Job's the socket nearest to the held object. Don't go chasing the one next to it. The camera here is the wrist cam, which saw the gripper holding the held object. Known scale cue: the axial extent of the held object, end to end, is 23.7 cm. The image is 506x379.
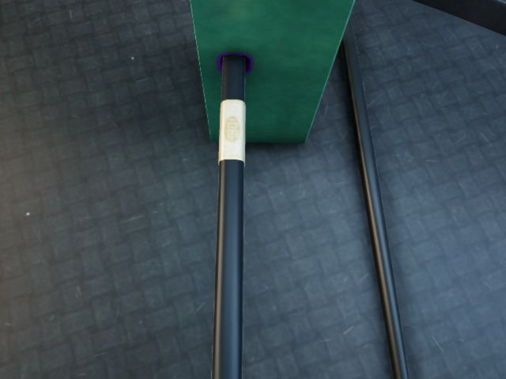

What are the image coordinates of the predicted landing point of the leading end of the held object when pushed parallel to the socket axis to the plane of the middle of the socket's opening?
(234, 58)
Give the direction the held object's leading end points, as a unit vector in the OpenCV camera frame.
[0.00, -0.93, 0.37]
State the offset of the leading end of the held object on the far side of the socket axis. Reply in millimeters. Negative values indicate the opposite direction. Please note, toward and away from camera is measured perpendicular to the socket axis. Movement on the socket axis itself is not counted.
-3.3
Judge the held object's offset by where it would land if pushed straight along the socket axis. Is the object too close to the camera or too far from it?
Too close
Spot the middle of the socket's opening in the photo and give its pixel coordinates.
(235, 64)
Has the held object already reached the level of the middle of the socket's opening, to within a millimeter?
yes
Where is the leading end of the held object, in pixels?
(234, 60)
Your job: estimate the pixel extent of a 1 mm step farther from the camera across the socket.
1.8
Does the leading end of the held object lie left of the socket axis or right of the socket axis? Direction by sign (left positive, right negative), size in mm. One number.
0.4
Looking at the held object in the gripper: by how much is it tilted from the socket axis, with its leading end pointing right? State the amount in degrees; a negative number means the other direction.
-0.6
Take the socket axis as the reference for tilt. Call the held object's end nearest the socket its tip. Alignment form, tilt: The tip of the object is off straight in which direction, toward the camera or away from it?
The tip is off straight by 3.2° away from the camera.
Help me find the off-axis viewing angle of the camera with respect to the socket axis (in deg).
54.7°
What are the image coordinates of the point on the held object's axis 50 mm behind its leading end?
(230, 207)
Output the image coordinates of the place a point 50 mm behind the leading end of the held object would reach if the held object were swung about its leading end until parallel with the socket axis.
(229, 210)
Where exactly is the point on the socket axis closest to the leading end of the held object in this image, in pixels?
(235, 66)
